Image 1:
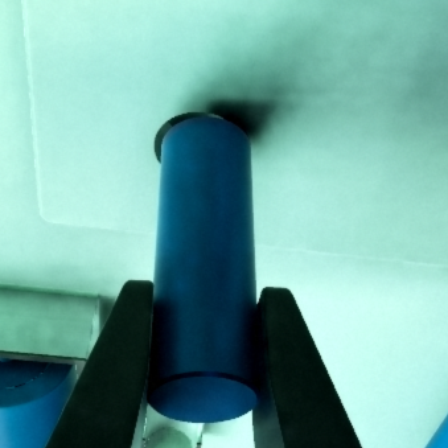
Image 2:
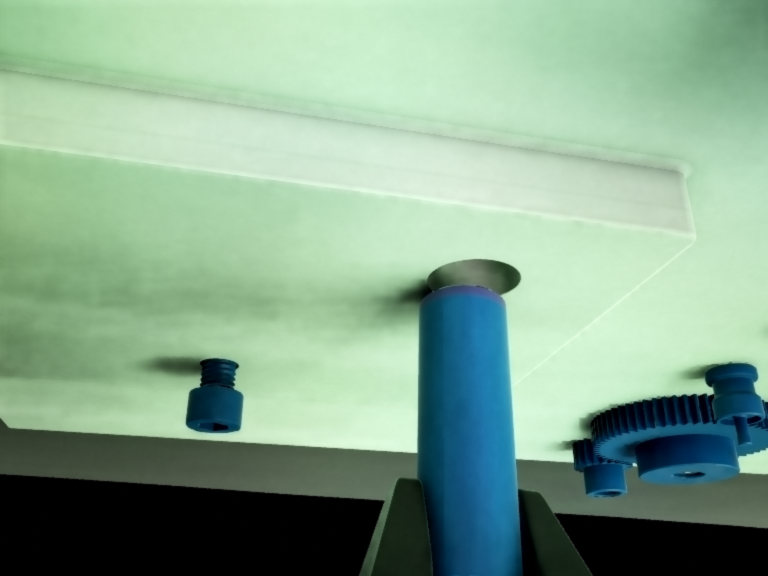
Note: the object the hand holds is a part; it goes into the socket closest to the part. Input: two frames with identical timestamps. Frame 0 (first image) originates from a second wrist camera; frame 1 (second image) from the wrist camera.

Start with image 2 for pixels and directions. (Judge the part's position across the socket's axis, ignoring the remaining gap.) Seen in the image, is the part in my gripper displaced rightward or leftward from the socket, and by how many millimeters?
Leftward, 2.2 mm

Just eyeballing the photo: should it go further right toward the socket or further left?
It should go further right.

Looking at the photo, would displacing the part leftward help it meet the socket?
No

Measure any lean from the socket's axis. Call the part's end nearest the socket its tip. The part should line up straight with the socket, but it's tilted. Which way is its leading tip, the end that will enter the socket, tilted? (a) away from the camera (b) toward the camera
a

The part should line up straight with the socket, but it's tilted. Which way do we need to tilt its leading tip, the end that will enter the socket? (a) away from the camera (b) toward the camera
b

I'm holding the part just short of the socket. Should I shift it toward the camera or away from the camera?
I should shift it toward the camera.
